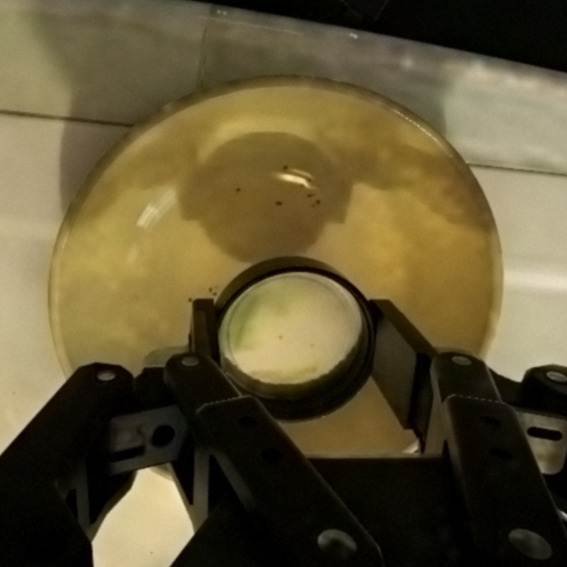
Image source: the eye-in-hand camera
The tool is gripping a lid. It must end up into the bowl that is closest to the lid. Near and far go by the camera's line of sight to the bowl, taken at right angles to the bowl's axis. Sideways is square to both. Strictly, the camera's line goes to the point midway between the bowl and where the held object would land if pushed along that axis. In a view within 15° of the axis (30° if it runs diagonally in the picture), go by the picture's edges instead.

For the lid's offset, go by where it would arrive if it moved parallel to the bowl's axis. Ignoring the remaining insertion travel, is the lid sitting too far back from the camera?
Yes.
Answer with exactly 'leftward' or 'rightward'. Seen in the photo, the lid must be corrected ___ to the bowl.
leftward
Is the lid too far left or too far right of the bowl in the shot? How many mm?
Right, 1.1 mm
